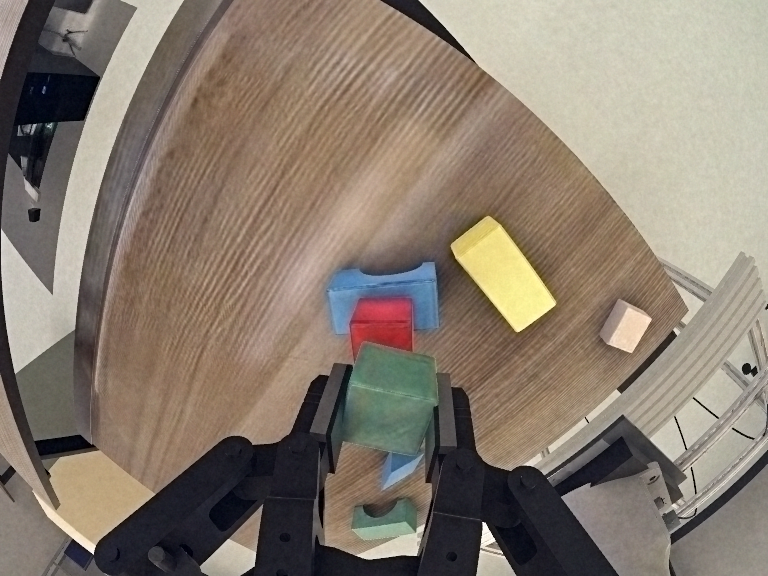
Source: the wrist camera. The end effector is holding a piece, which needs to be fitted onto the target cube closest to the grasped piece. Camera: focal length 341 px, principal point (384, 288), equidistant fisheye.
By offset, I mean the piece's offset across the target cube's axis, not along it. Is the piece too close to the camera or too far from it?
Too close

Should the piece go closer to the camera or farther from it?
Farther

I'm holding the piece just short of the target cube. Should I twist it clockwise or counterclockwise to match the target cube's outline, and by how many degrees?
Counterclockwise, 15 degrees.

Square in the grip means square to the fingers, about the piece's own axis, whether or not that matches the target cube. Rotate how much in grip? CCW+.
+9°

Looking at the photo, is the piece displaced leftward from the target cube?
No

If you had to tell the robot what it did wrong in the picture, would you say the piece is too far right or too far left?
I'd say it's too far right.

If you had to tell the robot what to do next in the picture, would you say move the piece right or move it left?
I'd say move it left.
